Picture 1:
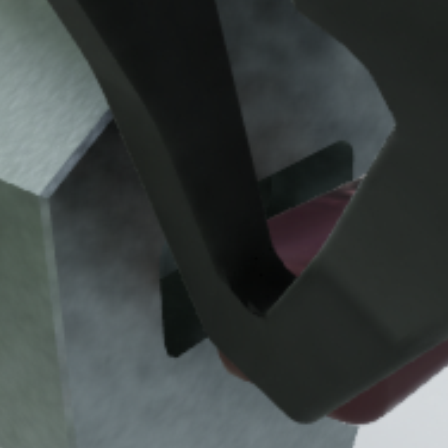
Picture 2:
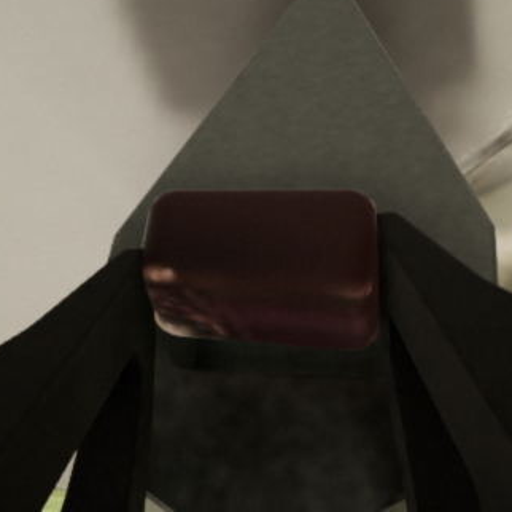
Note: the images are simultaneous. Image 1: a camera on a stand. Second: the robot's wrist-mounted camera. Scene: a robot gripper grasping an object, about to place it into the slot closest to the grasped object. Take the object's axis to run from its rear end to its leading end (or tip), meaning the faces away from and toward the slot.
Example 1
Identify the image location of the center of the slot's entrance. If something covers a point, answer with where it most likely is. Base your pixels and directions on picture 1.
[265, 239]
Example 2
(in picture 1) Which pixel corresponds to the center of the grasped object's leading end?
[297, 259]
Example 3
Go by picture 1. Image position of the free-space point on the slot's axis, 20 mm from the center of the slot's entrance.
[415, 298]
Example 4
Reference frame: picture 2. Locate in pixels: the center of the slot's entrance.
[281, 325]
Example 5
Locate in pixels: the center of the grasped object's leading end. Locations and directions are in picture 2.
[269, 301]
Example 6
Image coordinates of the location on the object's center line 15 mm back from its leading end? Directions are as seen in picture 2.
[248, 257]
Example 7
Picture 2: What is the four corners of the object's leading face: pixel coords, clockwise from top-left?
[177, 253], [379, 261], [372, 355], [161, 341]
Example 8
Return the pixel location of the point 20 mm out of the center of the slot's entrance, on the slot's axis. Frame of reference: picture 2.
[253, 245]
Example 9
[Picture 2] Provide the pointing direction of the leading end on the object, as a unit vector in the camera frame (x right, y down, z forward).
[0.24, 0.53, 0.81]
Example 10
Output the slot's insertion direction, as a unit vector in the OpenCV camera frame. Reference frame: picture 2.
[0.24, 0.67, 0.70]
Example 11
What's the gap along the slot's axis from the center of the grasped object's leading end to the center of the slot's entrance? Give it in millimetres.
4 mm
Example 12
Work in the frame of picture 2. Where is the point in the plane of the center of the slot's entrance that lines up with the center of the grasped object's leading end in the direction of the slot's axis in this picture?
[274, 315]
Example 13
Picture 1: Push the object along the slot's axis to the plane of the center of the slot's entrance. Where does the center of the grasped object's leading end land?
[272, 249]
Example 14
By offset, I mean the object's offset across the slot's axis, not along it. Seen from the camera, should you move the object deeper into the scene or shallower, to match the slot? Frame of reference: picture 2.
Shallower
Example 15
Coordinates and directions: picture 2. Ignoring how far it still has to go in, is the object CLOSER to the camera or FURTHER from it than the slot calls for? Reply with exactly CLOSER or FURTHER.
FURTHER
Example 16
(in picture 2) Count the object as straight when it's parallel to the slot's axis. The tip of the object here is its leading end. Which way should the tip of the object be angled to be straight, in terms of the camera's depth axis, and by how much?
Toward the camera, 10°
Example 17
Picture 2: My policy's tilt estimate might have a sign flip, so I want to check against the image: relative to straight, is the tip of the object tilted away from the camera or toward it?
The tip is tilted away from the camera.
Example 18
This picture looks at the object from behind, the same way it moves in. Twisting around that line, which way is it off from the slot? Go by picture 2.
Clockwise.
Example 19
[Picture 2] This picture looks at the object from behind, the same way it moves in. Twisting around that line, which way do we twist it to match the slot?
Counterclockwise.
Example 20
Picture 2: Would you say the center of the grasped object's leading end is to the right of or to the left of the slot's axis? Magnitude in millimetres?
0 mm
